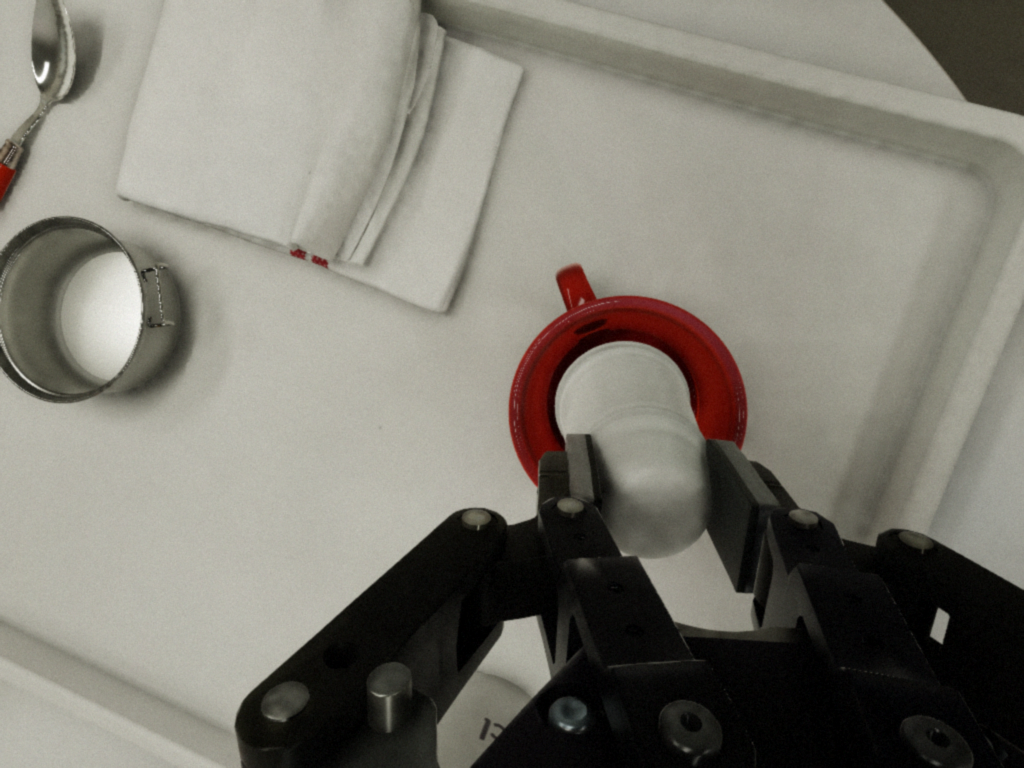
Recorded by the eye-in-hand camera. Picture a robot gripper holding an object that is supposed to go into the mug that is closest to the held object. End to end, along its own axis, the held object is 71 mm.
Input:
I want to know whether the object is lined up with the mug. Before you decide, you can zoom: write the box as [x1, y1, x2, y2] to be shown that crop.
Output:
[430, 230, 800, 600]
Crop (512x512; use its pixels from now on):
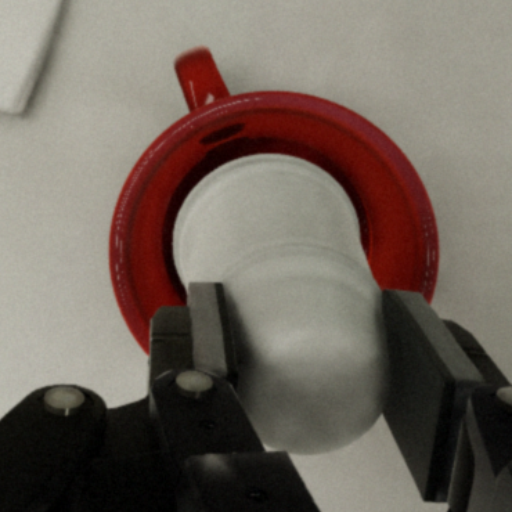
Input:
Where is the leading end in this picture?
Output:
(264, 241)
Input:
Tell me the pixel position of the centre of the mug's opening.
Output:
(270, 253)
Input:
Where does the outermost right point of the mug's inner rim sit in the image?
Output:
(424, 254)
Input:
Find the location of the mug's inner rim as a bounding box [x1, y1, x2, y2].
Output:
[125, 108, 423, 398]
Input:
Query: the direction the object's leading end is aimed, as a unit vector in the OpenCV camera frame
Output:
[0.04, -0.34, 0.94]
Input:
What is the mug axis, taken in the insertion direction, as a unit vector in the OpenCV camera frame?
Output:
[0.17, -0.01, 0.99]
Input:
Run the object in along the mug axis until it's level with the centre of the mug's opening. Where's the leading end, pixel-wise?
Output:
(263, 236)
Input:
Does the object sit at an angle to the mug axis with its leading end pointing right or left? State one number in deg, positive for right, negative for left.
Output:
-7
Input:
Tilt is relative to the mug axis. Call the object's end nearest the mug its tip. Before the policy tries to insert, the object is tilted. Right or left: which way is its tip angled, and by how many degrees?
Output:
Left, 7 degrees
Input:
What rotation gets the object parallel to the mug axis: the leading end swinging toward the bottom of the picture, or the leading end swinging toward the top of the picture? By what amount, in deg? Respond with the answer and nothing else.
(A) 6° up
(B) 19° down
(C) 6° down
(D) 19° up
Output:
B
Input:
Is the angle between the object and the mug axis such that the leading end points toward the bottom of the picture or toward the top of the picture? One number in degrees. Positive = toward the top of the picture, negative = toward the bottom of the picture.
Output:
+19
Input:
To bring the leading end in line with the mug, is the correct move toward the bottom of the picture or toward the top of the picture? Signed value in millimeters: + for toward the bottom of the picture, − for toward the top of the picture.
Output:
+4.6
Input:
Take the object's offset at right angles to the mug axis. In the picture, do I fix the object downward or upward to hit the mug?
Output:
Fix it downward in the picture.
